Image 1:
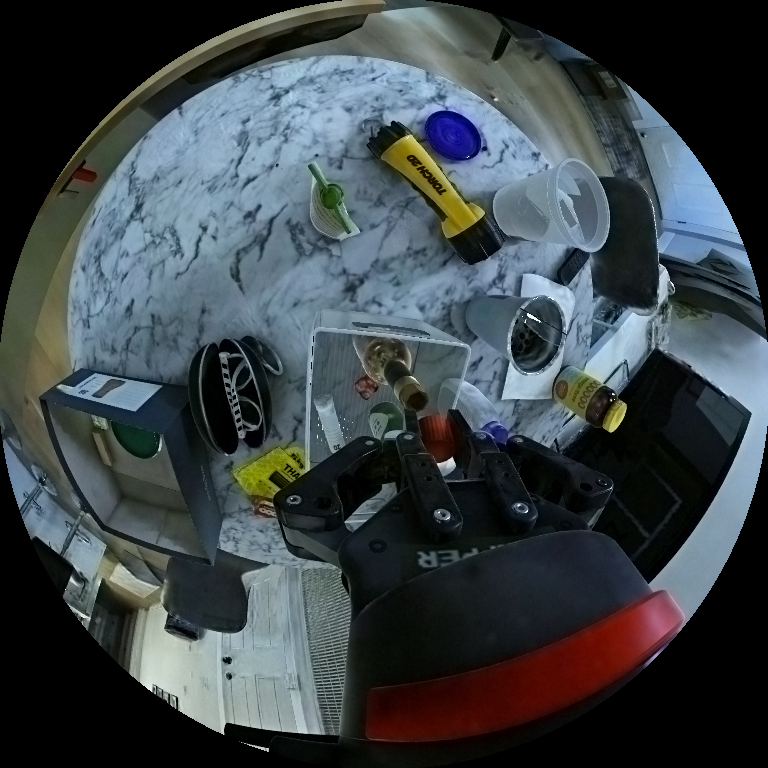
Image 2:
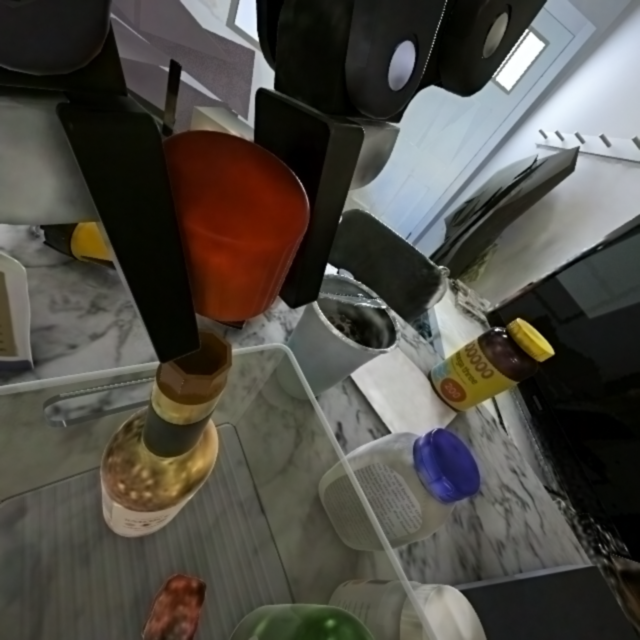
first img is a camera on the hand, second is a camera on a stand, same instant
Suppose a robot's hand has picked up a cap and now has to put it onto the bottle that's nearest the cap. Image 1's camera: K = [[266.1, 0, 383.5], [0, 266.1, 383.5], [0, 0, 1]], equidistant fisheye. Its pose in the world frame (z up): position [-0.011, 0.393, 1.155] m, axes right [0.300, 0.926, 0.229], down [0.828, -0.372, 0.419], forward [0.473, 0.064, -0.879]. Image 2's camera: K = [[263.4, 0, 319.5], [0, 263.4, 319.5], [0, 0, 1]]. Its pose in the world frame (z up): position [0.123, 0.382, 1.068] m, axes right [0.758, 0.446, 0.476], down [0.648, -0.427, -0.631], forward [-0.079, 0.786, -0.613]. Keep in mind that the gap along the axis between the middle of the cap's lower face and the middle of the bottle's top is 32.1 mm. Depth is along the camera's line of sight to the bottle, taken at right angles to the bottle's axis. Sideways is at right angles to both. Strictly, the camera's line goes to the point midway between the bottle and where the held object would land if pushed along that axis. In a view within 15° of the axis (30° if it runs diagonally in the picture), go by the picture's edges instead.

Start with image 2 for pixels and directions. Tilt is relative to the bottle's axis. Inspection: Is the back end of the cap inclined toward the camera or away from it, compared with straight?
The back end is inclined 18° toward the camera.

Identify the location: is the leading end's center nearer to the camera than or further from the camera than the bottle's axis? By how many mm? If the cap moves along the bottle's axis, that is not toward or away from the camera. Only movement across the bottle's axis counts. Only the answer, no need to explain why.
nearer, 1.5 mm

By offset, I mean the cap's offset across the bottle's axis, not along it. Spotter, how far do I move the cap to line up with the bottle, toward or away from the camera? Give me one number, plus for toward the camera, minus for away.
-1.5 mm

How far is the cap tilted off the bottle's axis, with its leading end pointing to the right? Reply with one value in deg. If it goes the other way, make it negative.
2

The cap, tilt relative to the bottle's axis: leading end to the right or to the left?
right
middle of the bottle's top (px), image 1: (416, 402)
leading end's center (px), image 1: (431, 427)
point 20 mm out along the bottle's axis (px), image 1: (426, 416)
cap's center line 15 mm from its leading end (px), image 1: (434, 446)
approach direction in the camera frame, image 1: [-0.23, -0.42, 0.88]
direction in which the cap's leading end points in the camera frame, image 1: [0.00, -0.61, 0.79]
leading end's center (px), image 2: (225, 272)
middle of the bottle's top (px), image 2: (200, 352)
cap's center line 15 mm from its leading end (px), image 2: (238, 221)
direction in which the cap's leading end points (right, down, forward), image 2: [-0.43, 0.40, 0.81]
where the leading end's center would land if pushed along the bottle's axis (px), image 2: (196, 356)
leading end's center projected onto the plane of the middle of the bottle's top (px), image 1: (414, 403)
